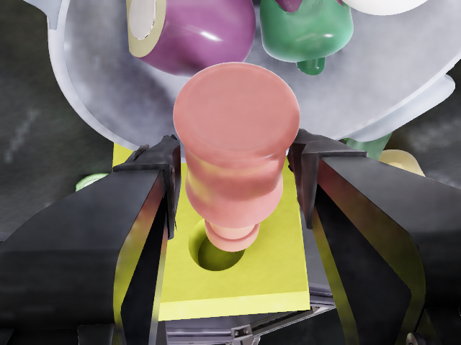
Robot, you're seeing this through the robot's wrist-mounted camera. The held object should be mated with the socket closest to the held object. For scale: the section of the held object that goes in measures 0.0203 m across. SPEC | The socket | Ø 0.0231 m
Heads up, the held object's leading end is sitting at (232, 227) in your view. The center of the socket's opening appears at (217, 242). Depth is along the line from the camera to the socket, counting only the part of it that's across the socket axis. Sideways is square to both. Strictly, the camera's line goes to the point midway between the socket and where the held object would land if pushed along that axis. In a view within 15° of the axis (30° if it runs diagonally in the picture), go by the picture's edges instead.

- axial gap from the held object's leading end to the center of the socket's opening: 7.0 mm
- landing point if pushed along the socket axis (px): (234, 233)
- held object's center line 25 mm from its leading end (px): (233, 197)
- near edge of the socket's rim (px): (230, 267)
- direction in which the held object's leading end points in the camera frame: [-0.01, 0.50, 0.87]
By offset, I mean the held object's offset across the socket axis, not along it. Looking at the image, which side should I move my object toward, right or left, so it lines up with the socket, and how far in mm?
Left, 7.6 mm
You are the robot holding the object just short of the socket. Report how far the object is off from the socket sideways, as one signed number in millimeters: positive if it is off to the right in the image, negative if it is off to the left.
+7.6 mm
